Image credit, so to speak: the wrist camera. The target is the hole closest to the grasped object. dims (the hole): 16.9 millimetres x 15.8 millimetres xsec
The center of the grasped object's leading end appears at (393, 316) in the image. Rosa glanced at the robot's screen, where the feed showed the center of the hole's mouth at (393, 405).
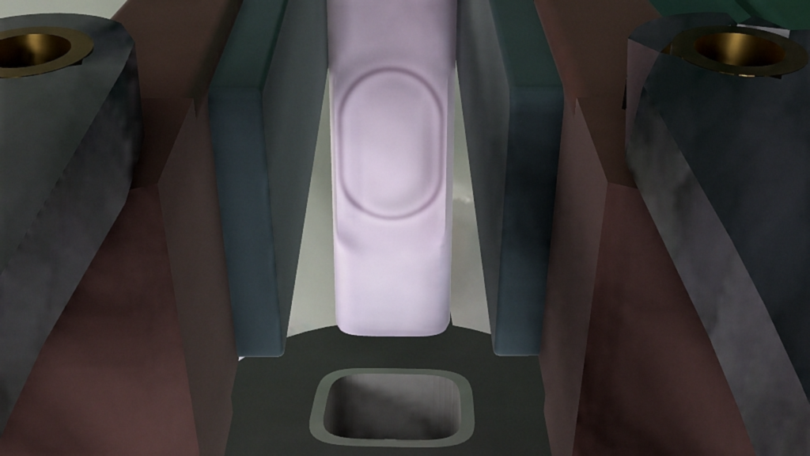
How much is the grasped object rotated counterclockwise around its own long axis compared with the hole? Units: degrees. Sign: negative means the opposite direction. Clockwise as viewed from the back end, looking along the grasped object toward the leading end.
+1
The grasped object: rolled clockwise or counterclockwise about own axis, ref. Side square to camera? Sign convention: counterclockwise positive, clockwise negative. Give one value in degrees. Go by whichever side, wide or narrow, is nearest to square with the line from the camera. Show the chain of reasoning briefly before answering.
Across its leading end, its midline runs from (337, 315) to (449, 316)
Square to the camera, that would run from (337, 316) to (449, 315)
So it's rolled about 2° clockwise
So: -2
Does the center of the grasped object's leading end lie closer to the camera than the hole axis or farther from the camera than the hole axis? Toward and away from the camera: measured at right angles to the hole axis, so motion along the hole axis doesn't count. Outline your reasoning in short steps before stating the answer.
Leading end at (393, 316), hole at (393, 405)
Gap along the axis ≈ 10.5 mm
Pushed straight in, it lands at (393, 390)
Its miss has a component of 15.2 px farther from the camera
Scale that way ≈ 4.04 px/mm
Offset = 15.2 / 4.04 = 3.8 mm
So: Farther
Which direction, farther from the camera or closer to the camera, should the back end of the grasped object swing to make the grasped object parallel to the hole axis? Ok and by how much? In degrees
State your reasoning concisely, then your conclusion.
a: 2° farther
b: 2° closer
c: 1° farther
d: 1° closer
If it were straight, the grasped object would be seen about 64° from end-on
It's seen about 62° from end-on
Its back end leans 64 - 62 = 2° closer to the camera, so its leading end points farther from the camera
So: a
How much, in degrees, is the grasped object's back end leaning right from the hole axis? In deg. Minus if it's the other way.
0
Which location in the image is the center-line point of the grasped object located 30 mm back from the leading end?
(392, 81)
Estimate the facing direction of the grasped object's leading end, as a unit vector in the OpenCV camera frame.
[0.00, 0.92, 0.38]
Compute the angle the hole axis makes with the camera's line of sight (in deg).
59°
